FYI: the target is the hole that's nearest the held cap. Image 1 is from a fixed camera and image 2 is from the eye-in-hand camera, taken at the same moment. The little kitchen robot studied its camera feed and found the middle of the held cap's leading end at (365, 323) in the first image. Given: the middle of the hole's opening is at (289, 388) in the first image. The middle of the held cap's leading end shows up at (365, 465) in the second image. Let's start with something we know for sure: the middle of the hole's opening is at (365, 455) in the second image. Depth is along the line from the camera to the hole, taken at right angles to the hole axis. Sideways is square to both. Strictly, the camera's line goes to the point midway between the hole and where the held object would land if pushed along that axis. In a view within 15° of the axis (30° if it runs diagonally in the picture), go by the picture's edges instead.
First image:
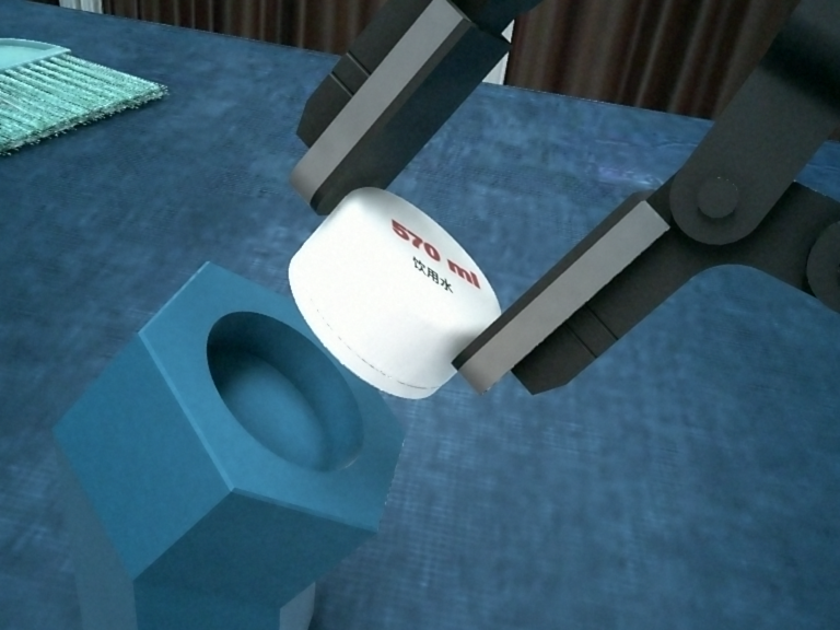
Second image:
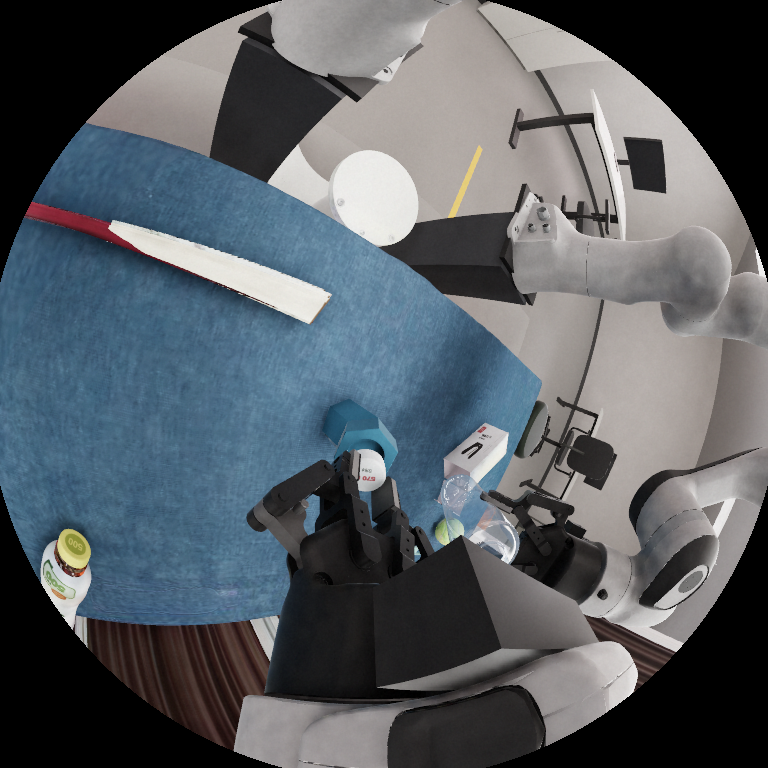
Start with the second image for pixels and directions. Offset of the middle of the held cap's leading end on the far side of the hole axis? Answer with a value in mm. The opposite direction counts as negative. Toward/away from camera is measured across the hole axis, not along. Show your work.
The second image: leading end at (365, 465), hole at (365, 455)
The first image: leading end at (365, 323), hole at (289, 388)
Let g be the gap along the axis, d the offset away from the second image's camera, and s the offset to the right in the second image
s ≈ 0.2 mm
In the second image it looks 8.1 mm out along the axis: 0.47 g + 0.88 d = 8.1
In the first image it looks 16.5 mm out along the axis: 0.83 g + 0.48 d - 0.28 s = 16.5
Solving: g = 21.2 mm, d = -2.1 mm
Final answer: -2.1

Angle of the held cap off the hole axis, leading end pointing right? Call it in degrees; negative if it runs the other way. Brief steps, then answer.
Leading end at (365, 465)
10 mm back along its center line: (365, 471)
If it were straight, that would be at (365, 471)
The difference has a component of 0.2 px right
At about 1.24 px/mm, that's 0.2 / 1.24 = 0.2 mm
Its back end leans asin(0.2 / 10) = 1° that way, so its leading end points left
Final answer: -1

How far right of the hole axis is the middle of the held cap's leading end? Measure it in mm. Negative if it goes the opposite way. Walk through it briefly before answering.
Leading end at (365, 465), hole at (365, 455)
Gap along the axis ≈ 20.9 mm
Pushed straight in, it lands at (365, 454)
Its miss has a component of 0.2 px right
Scale that way ≈ 1.1 px/mm
Offset = 0.2 / 1.1 = 0.2 mm
Final answer: 0.2

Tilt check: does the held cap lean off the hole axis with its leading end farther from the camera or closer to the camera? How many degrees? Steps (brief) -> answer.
If it were straight, the held cap would be seen about 30° from end-on
It's seen about 32° from end-on
Its back end leans 32 - 30 = 2° farther from the camera, so its leading end points closer to the camera
Final answer: 2° closer
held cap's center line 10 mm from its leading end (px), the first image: (403, 284)
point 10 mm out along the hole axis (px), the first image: (324, 355)
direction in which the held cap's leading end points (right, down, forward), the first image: [-0.66, 0.64, 0.40]
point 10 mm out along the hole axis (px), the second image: (365, 461)
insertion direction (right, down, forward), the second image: [-0.04, -0.22, 0.97]
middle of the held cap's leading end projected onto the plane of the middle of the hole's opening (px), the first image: (288, 395)
